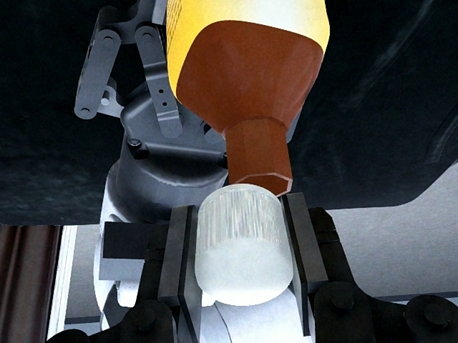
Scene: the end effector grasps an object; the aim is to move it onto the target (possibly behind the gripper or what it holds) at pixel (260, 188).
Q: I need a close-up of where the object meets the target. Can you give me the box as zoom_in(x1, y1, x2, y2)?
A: zoom_in(130, 153, 320, 343)
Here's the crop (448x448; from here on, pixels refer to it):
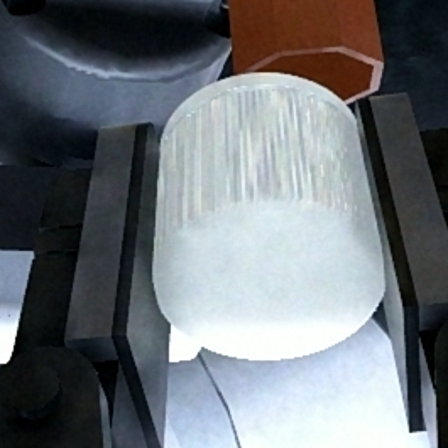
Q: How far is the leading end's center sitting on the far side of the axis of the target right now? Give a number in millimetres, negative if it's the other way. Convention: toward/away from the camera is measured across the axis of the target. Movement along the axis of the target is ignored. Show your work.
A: Leading end at [261, 153], target at [307, 83]
Gap along the axis ≈ 10.7 mm
Pushed straight on, it lands at [255, 86]
Its miss has a component of 2.1 px towards the camera
Scale that way ≈ 2.88 px/mm
Offset = 2.1 / 2.88 = 0.7 mm
Answer: -0.7
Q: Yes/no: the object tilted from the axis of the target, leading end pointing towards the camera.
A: No
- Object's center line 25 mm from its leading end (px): [270, 287]
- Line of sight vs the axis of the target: 65°
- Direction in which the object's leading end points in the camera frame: [-0.02, -0.57, 0.82]
